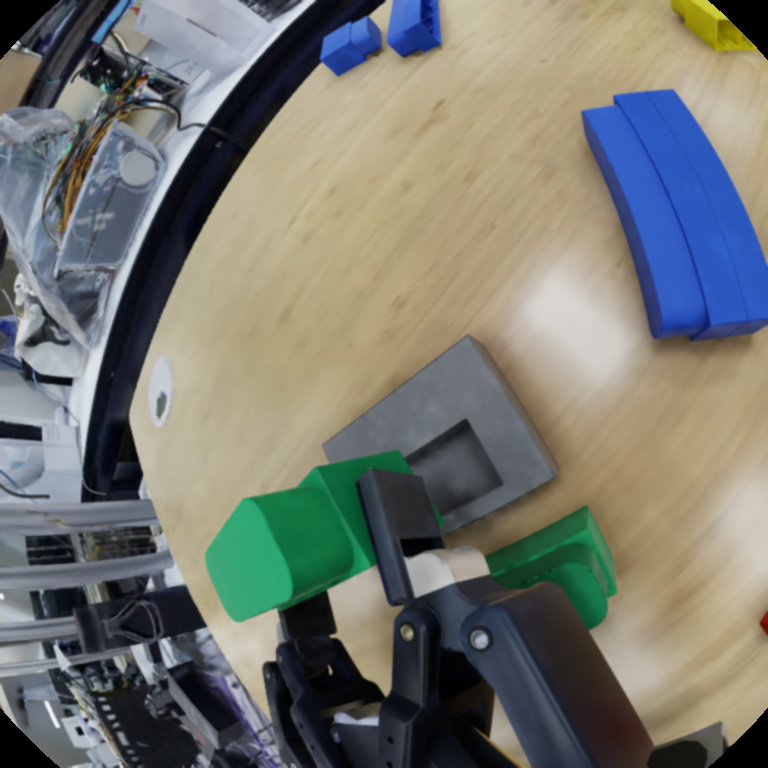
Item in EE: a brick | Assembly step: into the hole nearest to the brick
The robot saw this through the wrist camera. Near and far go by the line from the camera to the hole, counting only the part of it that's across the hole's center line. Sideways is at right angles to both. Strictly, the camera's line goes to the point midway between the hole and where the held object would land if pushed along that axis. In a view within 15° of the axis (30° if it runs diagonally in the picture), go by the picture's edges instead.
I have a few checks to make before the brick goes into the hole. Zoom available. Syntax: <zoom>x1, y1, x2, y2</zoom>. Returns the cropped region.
<zoom>130, 358, 540, 768</zoom>
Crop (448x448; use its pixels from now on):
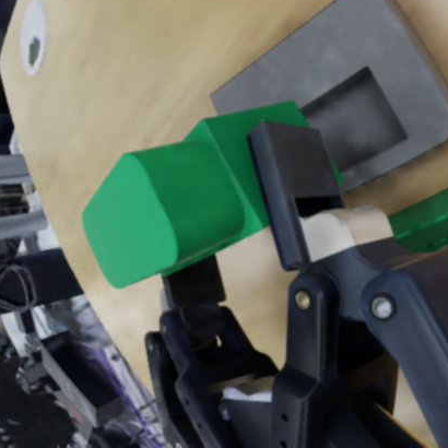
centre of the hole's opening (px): (323,139)
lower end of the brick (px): (261,180)
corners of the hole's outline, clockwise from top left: (253,137), (367,65), (409,138), (284,200)
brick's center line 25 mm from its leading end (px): (209,201)
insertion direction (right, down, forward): [0.54, 0.09, 0.84]
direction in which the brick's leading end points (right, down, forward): [0.63, 0.01, 0.78]
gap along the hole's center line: 32.1 mm
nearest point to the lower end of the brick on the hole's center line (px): (283,154)
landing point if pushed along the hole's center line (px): (304,162)
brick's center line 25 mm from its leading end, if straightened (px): (215,198)
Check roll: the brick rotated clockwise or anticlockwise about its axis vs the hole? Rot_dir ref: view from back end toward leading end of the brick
anticlockwise
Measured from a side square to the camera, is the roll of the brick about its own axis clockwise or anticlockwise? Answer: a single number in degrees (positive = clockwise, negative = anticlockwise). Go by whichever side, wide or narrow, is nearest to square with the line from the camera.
-8.6
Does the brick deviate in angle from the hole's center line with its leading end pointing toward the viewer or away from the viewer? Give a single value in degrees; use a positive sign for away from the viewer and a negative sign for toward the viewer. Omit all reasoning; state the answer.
-7.8
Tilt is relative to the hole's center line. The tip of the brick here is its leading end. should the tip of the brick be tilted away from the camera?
yes
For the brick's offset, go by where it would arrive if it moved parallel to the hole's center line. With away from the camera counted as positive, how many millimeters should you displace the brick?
-13.1 mm
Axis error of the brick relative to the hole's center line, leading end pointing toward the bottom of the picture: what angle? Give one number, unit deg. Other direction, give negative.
-0.7
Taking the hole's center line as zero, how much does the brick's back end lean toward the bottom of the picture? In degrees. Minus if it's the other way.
0.7
